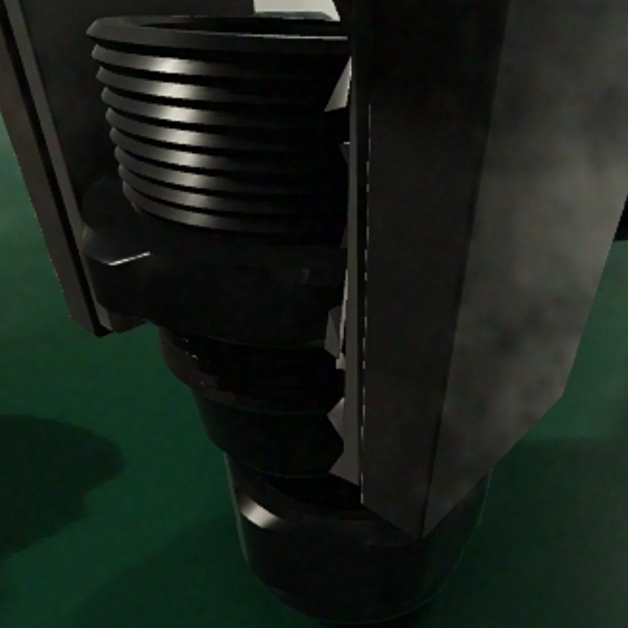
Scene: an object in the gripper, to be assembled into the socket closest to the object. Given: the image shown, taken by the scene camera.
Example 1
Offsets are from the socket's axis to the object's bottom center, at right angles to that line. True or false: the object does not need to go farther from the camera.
False
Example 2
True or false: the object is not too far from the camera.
True
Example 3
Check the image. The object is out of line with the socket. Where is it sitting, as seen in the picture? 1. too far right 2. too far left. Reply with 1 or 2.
2
